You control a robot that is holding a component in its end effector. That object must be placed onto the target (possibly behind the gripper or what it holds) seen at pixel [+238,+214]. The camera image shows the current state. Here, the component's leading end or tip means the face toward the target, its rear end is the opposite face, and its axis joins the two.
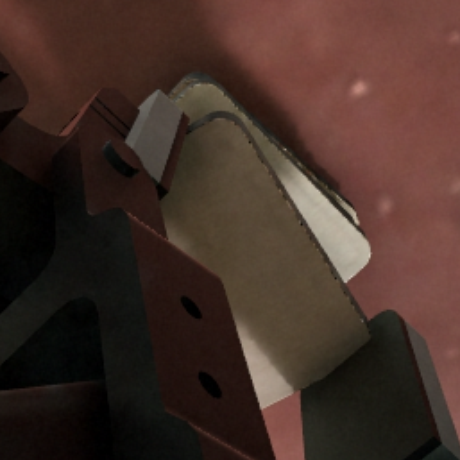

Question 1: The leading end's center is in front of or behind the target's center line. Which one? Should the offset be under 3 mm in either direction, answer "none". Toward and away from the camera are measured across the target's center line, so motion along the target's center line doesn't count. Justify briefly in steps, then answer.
Leading end at (231, 261), target at (238, 214)
Gap along the axis ≈ 22.3 mm
Pushed straight on, it lands at (235, 218)
Its miss has a component of 4.2 px away from the viewer
Scale that way ≈ 5.01 px/mm
Offset = 4.2 / 5.01 = 0.8 mm
Answer: none

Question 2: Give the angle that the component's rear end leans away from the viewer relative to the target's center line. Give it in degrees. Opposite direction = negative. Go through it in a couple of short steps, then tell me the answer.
If it were straight, the component would be seen about 21° from end-on
It's seen about 25° from end-on
Its rear end leans 25 - 21 = 4° away from the viewer, so its leading end points toward the viewer
Answer: 4

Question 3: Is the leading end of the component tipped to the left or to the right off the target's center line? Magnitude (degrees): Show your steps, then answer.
Leading end at (231, 261)
10 mm back along its center line: (229, 288)
If it were straight, that would be at (229, 285)
The difference has a component of 0.2 px to the left
At about 6.4 px/mm, that's 0.2 / 6.4 = 0.0 mm
Its rear end leans asin(0.0 / 10) = 0° that way
Answer: 0 deg

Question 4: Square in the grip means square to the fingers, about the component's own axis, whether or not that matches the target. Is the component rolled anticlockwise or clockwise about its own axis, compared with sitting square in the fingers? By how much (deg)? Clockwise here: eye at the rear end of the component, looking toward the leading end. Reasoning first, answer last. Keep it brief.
Across its leading end, its midline runs from (160, 300) to (306, 221)
Square in the fingers, that would run from (173, 315) to (293, 205)
So it's rolled about 14° clockwise
Answer: clockwise, 14 deg

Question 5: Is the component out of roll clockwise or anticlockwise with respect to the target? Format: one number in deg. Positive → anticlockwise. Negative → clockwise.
-13

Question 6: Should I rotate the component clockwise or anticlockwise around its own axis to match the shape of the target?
anticlockwise

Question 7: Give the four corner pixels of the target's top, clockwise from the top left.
(95, 176), (204, 72), (382, 253), (269, 348)

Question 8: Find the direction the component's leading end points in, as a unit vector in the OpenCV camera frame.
[0.09, -0.27, 0.96]
